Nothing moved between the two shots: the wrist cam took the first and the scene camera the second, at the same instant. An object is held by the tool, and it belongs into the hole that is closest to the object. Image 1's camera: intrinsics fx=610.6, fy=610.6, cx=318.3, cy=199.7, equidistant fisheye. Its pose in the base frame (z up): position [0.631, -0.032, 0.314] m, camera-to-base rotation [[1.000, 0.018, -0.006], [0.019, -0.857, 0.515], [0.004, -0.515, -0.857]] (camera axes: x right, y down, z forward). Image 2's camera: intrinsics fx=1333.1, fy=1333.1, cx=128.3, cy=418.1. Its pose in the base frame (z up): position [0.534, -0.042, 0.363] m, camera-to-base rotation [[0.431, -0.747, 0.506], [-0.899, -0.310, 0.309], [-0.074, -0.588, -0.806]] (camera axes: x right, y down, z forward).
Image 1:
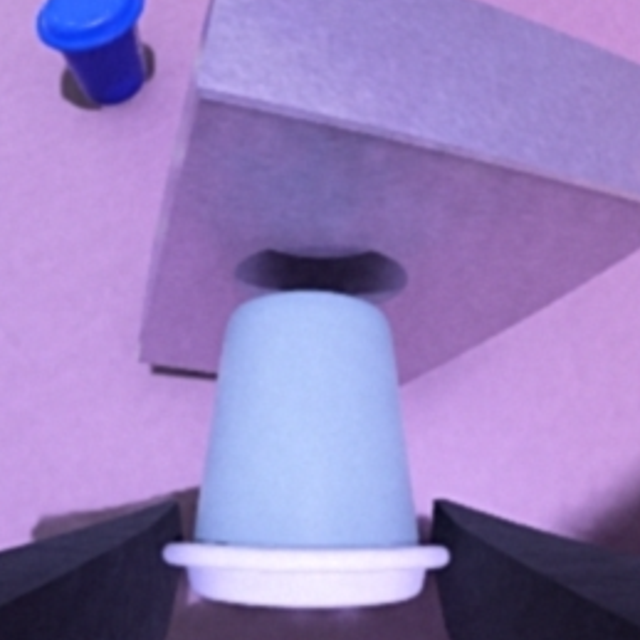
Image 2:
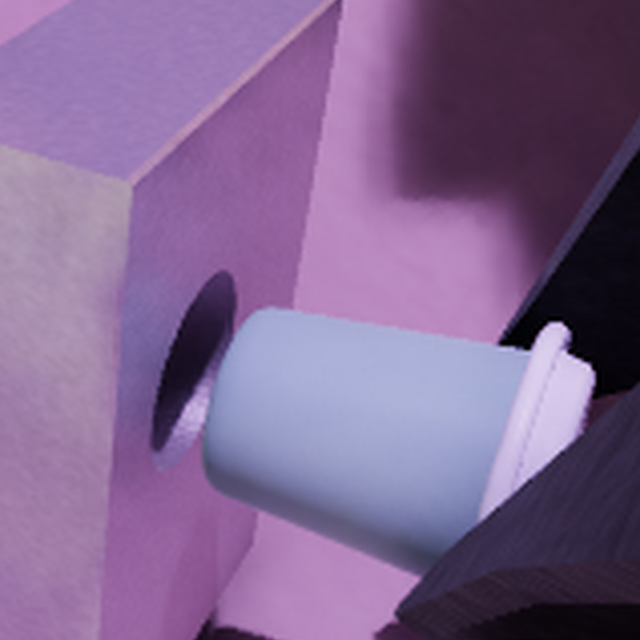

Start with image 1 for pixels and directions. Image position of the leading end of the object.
(308, 320)

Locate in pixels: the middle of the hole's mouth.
(320, 282)

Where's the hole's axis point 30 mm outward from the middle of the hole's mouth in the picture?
(316, 474)

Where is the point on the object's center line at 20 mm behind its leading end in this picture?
(307, 448)

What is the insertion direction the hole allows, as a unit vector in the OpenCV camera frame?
[0.02, -0.86, 0.51]

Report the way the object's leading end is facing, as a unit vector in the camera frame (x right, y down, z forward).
[0.00, -0.84, 0.55]

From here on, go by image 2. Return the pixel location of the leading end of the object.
(234, 397)

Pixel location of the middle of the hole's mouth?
(195, 371)

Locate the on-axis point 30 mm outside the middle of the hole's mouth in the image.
(416, 444)

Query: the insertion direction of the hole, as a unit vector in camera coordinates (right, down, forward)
[-0.90, -0.31, 0.31]

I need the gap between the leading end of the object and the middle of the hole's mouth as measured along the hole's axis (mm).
6.3

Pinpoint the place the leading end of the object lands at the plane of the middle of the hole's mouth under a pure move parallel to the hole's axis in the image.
(190, 382)

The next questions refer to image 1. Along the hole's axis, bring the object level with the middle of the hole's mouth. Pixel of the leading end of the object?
(309, 282)

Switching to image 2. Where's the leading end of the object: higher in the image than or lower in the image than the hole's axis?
lower

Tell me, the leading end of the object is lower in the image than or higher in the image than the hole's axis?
lower

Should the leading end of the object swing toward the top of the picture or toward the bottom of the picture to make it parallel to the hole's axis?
up

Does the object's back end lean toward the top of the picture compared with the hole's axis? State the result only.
yes

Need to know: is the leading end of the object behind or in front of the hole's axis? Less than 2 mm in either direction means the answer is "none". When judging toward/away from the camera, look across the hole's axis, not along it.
none

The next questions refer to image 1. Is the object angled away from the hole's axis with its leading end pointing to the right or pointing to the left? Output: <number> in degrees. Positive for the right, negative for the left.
-1

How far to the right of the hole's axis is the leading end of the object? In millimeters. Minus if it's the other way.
-1.7

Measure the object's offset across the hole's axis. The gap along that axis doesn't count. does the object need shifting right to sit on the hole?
yes
